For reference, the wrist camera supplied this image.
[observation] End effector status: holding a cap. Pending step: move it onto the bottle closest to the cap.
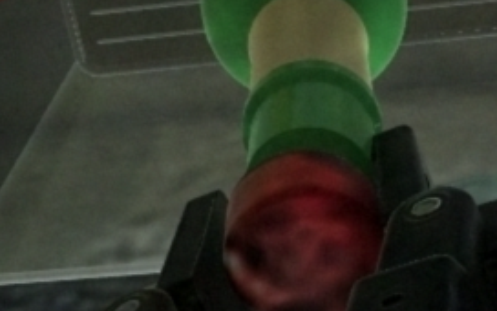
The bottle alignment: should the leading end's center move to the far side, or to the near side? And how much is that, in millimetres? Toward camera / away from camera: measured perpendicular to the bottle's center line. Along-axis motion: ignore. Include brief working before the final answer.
Leading end at (303,218), bottle at (310,185)
Gap along the axis ≈ 7.2 mm
Pushed straight on, it lands at (304,194)
Its miss has a component of 9.3 px to the far side
Scale that way ≈ 5.23 px/mm
Offset = 9.3 / 5.23 = 1.8 mm
Answer: Near side, 1.8 mm
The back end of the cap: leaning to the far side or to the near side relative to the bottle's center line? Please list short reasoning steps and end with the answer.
Leading end at (303,218)
10 mm back along its center line: (306,252)
If it were straight, that would be at (301,254)
The difference has a component of 2.3 px to the near side
At about 5.5 px/mm, that's 2.3 / 5.5 = 0.4 mm
Its back end leans asin(0.4 / 10) = 2° that way, so its leading end points to the far side
Answer: Near side
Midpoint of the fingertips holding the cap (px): (315,209)
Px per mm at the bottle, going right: 6.1
